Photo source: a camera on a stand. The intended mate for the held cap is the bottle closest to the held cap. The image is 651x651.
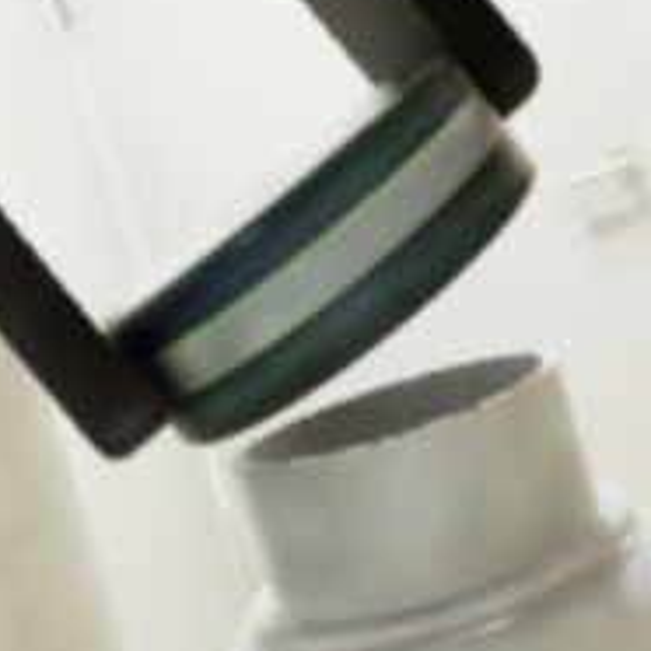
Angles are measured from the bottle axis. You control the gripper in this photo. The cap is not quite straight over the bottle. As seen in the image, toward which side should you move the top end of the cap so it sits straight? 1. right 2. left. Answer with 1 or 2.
1
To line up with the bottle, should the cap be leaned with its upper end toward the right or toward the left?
Its upper end should be leaned toward the right.
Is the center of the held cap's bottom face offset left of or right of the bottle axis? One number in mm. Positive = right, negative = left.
0
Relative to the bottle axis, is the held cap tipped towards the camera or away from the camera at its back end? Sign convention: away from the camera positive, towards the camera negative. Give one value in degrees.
-6.1
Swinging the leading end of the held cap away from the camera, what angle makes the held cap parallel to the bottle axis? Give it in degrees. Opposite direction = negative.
-6.1
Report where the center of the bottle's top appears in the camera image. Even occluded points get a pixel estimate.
[392, 406]
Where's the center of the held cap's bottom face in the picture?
[360, 303]
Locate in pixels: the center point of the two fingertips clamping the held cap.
[321, 266]
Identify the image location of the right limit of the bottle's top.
[555, 351]
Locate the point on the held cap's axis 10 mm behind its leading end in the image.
[292, 217]
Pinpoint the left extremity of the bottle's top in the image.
[228, 458]
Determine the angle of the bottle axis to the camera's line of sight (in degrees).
81.0
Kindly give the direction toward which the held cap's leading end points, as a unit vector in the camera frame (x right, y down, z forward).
[0.63, 0.78, -0.02]
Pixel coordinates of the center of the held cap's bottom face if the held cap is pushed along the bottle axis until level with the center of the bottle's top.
[394, 409]
